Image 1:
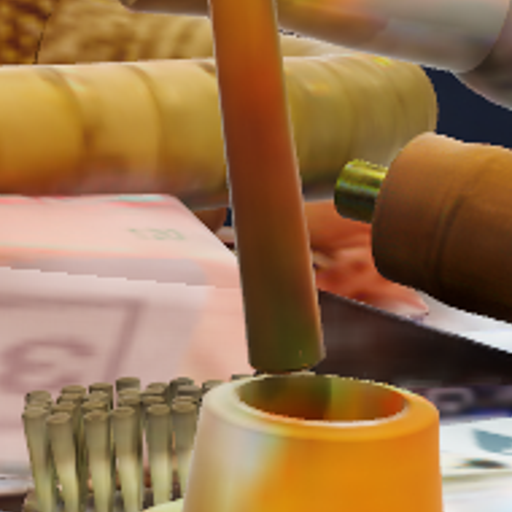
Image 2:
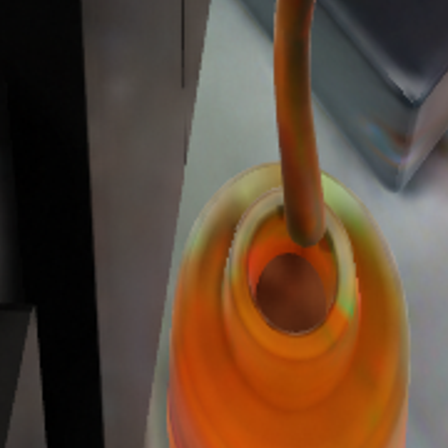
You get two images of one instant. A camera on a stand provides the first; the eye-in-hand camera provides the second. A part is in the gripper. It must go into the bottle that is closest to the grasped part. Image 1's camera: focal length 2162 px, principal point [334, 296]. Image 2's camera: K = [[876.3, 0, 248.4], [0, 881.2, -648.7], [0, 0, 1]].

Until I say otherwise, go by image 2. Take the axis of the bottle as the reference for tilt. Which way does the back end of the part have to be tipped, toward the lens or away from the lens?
Toward the lens
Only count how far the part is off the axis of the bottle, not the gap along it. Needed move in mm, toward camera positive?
5.0 mm
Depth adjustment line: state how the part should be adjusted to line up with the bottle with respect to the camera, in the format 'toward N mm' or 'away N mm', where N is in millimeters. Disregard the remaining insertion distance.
toward 5.0 mm
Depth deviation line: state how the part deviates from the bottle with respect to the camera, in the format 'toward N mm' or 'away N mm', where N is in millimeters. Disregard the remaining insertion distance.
away 5.0 mm
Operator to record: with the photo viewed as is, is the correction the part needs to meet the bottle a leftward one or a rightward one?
Leftward
